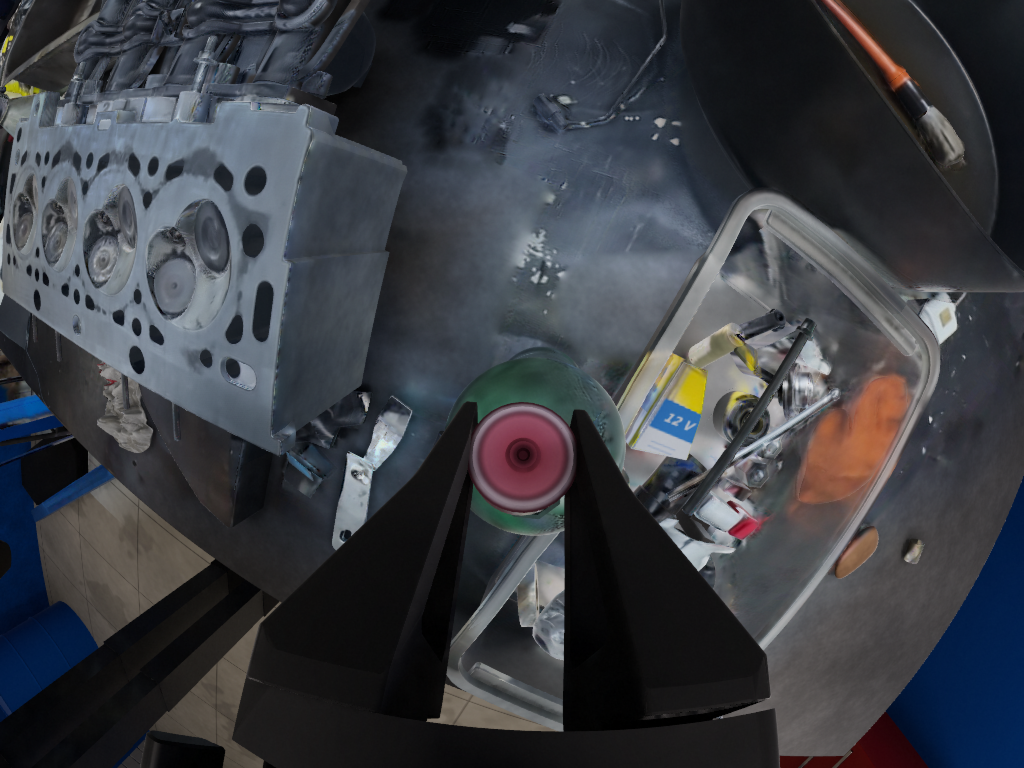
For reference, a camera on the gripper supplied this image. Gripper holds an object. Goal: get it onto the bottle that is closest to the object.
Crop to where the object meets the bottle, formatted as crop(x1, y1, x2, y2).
crop(410, 330, 630, 550)
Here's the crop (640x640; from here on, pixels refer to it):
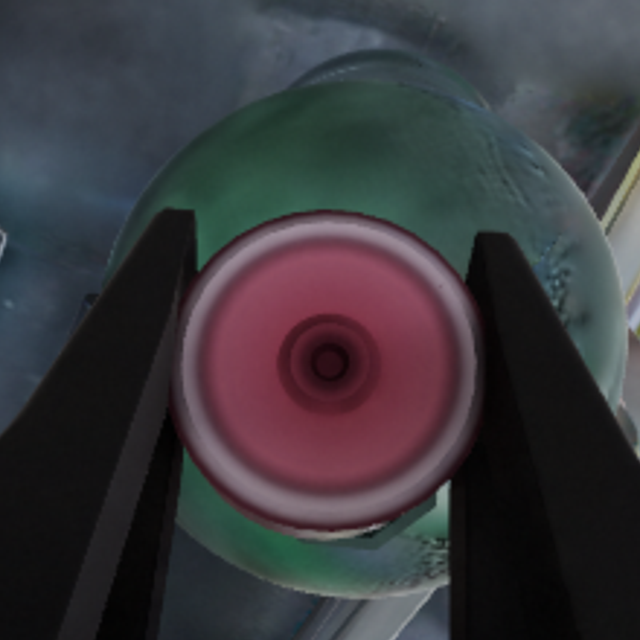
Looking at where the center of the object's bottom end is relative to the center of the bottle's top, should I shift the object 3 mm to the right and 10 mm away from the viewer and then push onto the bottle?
Not yet. Swing the object's back end 26° away from the viewer, pivoting on its leading end. Then make that move, and push it straight on.
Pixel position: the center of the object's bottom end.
(321, 400)
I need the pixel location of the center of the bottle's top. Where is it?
(347, 462)
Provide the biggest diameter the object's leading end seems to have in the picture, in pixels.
279 px
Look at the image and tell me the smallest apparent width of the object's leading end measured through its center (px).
272 px
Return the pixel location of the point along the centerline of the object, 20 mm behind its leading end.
(329, 364)
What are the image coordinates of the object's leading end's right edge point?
(459, 421)
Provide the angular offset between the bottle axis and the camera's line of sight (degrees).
20°
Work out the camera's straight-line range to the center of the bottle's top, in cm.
13.3 cm
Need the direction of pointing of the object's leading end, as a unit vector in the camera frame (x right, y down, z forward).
[-0.01, 0.32, 0.95]
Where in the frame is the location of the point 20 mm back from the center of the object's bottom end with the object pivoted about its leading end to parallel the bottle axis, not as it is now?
(306, 476)
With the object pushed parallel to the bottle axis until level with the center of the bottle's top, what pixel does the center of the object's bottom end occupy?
(328, 368)
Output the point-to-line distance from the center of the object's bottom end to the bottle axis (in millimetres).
10 mm
